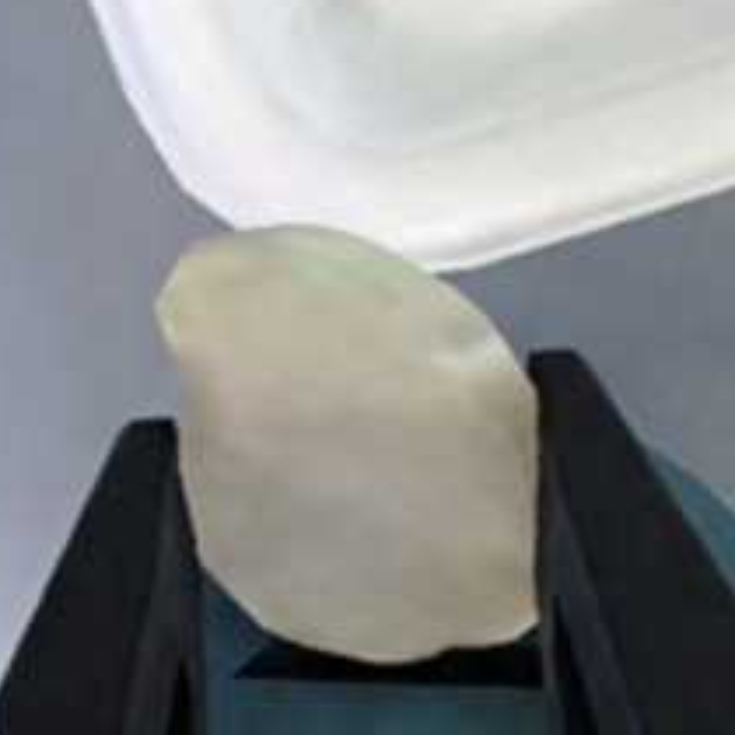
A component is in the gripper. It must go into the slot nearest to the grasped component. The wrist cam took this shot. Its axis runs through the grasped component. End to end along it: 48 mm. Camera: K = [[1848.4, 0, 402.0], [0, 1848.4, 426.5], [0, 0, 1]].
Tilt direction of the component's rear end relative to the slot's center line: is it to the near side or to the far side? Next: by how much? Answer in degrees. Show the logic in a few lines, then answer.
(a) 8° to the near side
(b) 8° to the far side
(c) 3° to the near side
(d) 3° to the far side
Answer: If it were straight, the component would be seen about 38° from end-on
It's seen about 30° from end-on
Its rear end leans 38 - 30 = 8° to the near side, so its leading end points to the far side
Final answer: a

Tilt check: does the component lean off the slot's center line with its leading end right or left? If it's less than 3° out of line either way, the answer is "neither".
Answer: Right
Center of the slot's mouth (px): (412, 663)
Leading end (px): (411, 652)
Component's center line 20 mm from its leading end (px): (366, 506)
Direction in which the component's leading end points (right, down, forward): [0.15, 0.58, 0.80]
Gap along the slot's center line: 1.3 mm
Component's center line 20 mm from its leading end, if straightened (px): (383, 466)
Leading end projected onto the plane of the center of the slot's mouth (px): (412, 663)
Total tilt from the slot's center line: 10°
